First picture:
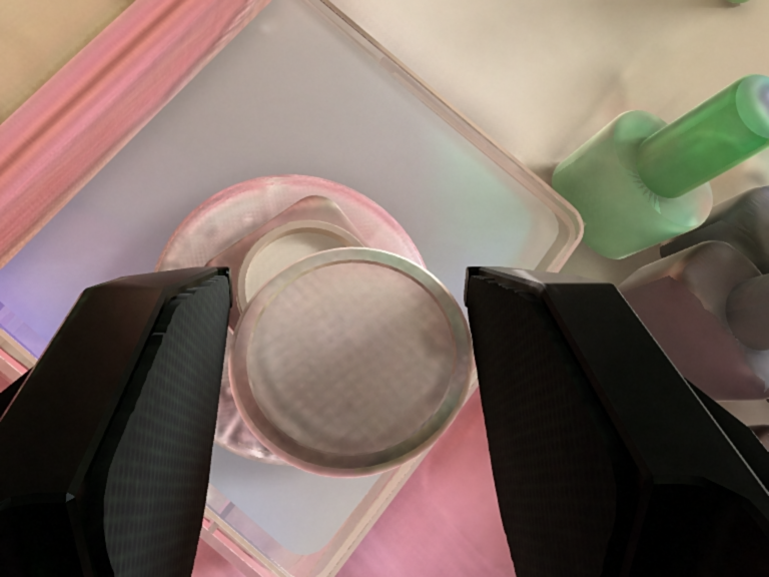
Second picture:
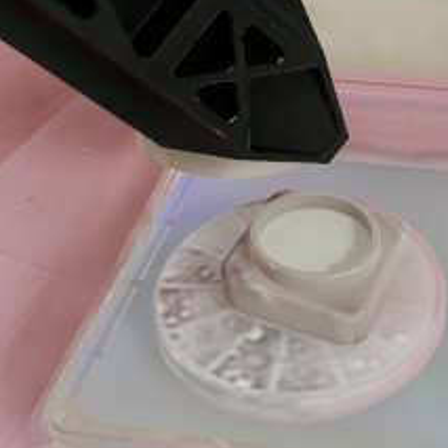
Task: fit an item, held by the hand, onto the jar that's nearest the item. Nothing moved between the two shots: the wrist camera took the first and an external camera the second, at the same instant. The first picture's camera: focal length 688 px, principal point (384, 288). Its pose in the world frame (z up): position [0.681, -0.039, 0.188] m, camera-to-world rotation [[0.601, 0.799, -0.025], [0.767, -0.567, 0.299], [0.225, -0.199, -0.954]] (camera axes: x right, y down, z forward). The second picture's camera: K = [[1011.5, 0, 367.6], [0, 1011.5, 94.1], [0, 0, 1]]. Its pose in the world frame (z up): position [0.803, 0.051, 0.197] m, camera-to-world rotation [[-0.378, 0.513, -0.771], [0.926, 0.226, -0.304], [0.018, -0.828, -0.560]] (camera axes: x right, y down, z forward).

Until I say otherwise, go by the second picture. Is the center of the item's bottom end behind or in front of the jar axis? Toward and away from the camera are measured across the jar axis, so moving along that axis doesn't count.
in front
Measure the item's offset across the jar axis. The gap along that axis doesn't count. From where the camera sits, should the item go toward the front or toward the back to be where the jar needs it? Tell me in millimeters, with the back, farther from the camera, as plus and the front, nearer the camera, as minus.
+9.3 mm
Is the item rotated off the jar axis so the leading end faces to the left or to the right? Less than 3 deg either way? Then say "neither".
left
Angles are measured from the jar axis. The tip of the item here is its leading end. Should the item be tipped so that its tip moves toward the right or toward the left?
Its tip should move toward the right.
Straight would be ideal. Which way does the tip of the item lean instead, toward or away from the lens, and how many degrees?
Toward the lens, 11°
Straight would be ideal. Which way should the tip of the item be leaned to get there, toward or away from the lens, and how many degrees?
Away from the lens, 11°
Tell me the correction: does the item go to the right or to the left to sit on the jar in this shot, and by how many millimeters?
To the right, 15.0 millimeters
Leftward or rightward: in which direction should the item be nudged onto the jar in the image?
Rightward
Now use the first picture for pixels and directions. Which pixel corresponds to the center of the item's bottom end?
(352, 365)
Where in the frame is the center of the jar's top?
(309, 284)
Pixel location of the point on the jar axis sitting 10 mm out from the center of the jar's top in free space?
(316, 272)
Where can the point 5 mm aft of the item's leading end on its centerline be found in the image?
(353, 356)
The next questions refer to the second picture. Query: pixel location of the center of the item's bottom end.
(228, 136)
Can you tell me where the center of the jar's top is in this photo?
(315, 231)
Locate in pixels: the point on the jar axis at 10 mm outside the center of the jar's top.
(314, 191)
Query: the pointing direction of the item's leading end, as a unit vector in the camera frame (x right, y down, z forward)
[-0.07, 0.92, 0.38]
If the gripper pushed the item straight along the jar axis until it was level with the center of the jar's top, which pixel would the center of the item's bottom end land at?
(237, 269)
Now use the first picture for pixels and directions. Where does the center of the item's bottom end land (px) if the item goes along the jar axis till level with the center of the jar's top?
(321, 381)
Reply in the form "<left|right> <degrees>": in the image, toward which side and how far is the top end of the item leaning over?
left 9
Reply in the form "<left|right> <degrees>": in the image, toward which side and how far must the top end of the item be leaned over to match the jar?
right 9
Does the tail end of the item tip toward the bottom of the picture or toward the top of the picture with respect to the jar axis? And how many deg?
up, 8 deg
